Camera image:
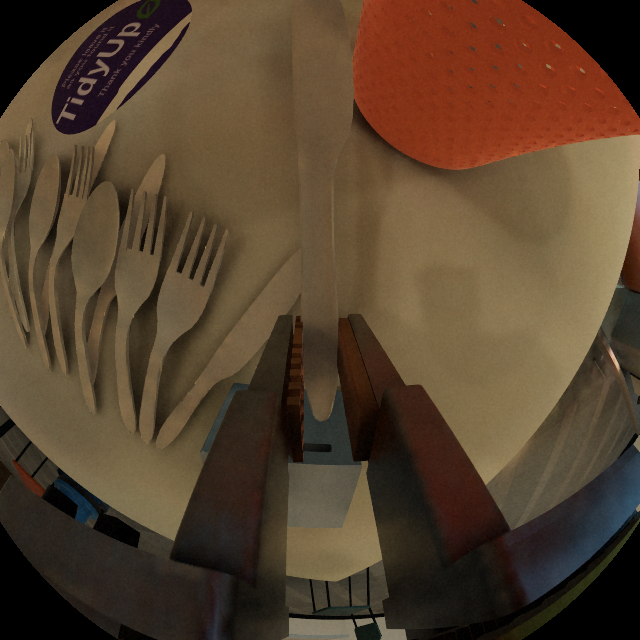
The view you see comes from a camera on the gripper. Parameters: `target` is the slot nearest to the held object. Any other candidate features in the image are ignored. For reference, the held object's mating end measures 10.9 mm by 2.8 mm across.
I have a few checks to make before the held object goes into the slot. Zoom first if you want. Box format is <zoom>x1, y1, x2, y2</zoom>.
<zoom>230, 330, 380, 480</zoom>
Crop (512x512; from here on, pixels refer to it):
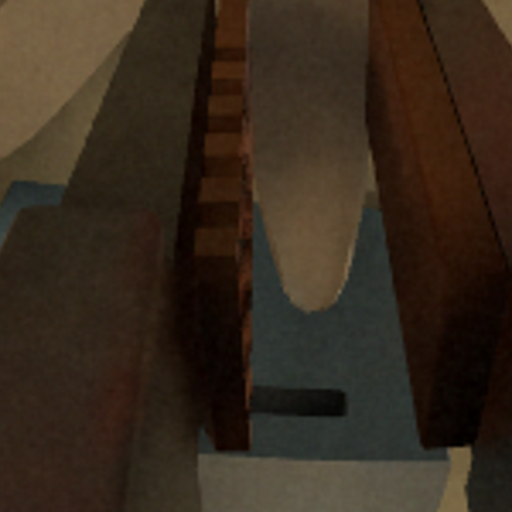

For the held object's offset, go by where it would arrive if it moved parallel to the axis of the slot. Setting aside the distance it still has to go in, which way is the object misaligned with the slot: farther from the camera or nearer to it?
Farther

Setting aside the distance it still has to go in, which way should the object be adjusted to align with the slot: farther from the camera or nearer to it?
Nearer

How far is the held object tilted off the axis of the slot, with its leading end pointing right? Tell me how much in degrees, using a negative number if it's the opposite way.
6

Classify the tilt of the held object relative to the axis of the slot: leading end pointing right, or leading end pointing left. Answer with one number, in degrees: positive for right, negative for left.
6

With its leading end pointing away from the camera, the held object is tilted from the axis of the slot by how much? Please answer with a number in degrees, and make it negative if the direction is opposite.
7

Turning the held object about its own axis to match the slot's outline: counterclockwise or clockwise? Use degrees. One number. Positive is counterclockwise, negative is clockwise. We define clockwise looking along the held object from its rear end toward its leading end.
-1

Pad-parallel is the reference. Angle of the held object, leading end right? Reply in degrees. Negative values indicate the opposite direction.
1
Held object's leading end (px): (314, 304)
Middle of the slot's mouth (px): (289, 401)
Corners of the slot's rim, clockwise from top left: (231, 384), (345, 390), (348, 417), (229, 412)
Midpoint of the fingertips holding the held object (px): (308, 31)
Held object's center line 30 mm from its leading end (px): (307, 53)
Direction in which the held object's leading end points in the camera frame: [0.02, 0.92, 0.40]
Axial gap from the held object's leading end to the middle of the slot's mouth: 11 mm
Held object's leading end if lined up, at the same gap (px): (298, 322)
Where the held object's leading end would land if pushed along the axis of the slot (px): (304, 382)
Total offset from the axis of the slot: 4 mm
